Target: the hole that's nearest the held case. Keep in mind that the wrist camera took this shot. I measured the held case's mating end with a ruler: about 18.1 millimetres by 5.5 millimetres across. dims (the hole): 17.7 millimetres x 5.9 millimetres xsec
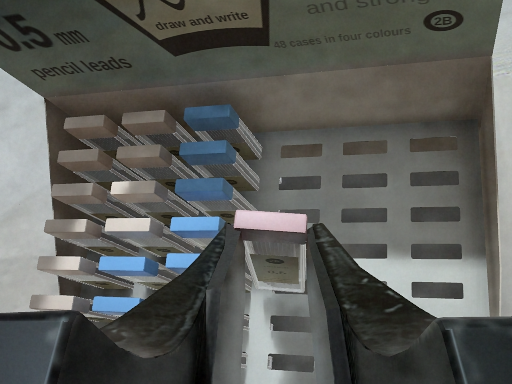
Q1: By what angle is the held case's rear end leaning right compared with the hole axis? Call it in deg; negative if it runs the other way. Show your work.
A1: Leading end at (280, 284)
50 mm back along its center line: (274, 246)
If it were straight, that would be at (235, 255)
The difference has a component of 37.6 px right
At about 3.3 px/mm, that's 37.6 / 3.3 = 11.4 mm
Its rear end leans asin(11.4 / 50) = 13° that way, so its leading end points left
So: 13

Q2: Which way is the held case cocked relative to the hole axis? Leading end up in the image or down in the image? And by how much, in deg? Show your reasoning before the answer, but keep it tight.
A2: Leading end at (280, 284)
50 mm back along its center line: (274, 246)
If it were straight, that would be at (235, 255)
The difference has a component of 7.4 px up in the image
At about 3.38 px/mm, that's 7.4 / 3.38 = 2.2 mm
Its rear end leans asin(2.2 / 50) = 3° that way, so its leading end points down in the image
So: Down, 3°

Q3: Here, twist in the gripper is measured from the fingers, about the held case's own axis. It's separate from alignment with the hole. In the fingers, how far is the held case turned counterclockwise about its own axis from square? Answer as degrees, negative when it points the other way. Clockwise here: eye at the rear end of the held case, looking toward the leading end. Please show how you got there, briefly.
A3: Across its leading end, its midline runs from (256, 282) to (304, 286)
Square in the fingers, that would run from (256, 284) to (304, 283)
So it's rolled about 6° clockwise
So: -6
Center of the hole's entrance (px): (294, 286)
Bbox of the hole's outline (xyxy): [271, 278, 317, 295]
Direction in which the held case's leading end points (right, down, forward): [0.07, 0.37, 0.93]
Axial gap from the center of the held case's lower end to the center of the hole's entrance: 9.4 mm
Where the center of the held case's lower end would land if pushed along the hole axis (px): (286, 288)
